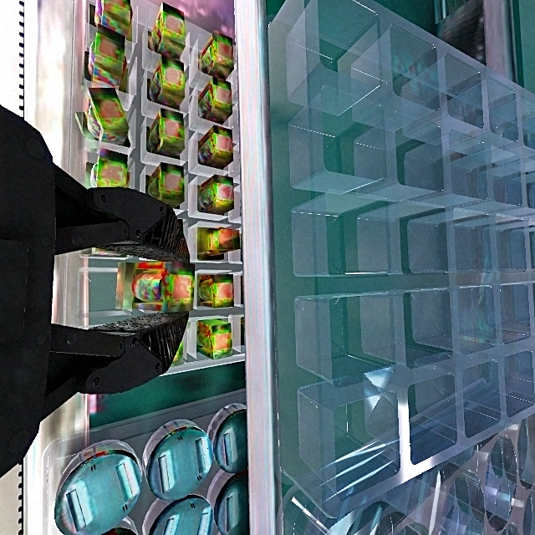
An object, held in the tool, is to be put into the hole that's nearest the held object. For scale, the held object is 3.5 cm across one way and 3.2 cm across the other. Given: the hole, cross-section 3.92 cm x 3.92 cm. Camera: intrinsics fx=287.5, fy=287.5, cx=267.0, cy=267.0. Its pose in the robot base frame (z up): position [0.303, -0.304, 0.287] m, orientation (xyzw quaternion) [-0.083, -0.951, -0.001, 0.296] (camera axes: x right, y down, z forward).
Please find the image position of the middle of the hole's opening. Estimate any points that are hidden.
(106, 292)
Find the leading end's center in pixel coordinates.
(136, 285)
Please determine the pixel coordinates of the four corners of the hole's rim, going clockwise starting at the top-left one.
(77, 267), (133, 268), (132, 315), (76, 318)
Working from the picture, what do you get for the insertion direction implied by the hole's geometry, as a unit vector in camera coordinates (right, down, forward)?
[-0.56, 0.05, 0.82]
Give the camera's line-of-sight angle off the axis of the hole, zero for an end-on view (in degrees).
5°
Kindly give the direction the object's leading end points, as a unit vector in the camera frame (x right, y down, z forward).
[-0.84, 0.02, 0.55]
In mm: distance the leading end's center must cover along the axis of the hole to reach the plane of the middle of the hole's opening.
Can't tell exactly when looking along the axis: probably 31 to 59 mm. A look from the side would settle it.
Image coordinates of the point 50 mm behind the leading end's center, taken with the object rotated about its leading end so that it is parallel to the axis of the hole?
(151, 286)
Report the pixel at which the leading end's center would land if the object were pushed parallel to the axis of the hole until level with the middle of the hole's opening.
(128, 285)
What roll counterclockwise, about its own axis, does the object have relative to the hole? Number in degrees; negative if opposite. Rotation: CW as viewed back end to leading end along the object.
-2
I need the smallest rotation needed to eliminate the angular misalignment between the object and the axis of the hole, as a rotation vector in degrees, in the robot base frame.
[5, 22, 0]
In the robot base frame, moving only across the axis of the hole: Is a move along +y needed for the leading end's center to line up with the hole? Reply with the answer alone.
Yes
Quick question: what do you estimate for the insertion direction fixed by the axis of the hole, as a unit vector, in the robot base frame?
[0.00, 0.00, -1.00]
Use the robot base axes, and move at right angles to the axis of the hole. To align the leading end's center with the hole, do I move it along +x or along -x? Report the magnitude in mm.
+x, 16.9 mm
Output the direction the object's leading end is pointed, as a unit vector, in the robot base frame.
[0.37, -0.09, -0.92]
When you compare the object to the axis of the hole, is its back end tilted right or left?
Right
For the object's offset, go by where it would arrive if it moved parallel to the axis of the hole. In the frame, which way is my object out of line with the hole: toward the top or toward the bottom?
top
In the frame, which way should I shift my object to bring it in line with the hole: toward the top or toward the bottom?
bottom
